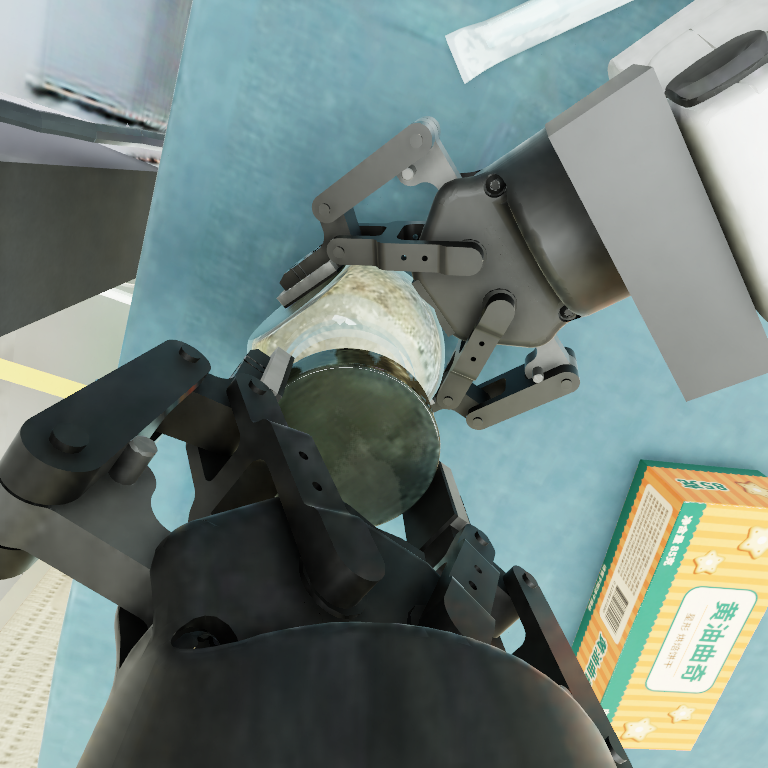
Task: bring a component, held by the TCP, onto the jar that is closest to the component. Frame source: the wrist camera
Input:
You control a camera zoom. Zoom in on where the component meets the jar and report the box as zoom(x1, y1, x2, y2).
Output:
zoom(200, 180, 540, 520)
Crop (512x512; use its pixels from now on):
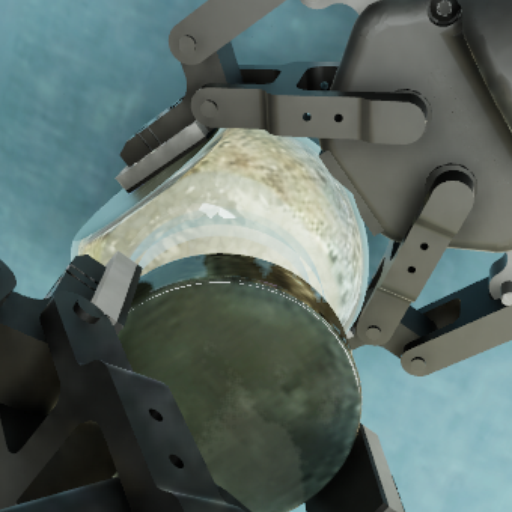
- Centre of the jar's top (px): (221, 330)
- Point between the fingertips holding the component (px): (227, 376)
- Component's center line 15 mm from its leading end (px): (221, 407)
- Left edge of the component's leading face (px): (87, 376)
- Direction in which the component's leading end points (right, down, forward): [-0.06, -0.37, 0.93]
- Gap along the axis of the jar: 22.8 mm
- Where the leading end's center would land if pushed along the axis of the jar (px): (222, 340)
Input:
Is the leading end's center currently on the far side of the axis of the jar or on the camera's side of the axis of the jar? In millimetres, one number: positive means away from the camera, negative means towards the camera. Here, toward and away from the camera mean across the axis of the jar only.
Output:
+2.8
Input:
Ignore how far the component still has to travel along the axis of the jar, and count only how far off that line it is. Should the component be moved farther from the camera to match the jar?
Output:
No
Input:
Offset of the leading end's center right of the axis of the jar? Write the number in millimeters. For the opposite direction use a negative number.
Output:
+0.3
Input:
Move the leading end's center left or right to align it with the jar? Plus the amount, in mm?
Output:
Left, 0.3 mm
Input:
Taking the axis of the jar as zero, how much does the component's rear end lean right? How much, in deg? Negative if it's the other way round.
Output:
0
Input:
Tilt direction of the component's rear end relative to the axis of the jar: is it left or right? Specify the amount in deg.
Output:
0 deg
